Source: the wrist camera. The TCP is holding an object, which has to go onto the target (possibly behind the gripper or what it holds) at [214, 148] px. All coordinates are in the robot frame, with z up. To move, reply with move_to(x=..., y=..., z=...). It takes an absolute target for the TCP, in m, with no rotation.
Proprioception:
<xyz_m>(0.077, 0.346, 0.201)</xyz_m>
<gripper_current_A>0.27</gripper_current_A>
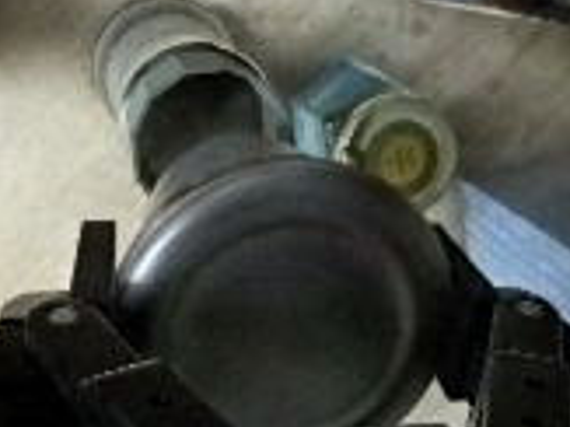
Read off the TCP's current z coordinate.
0.201
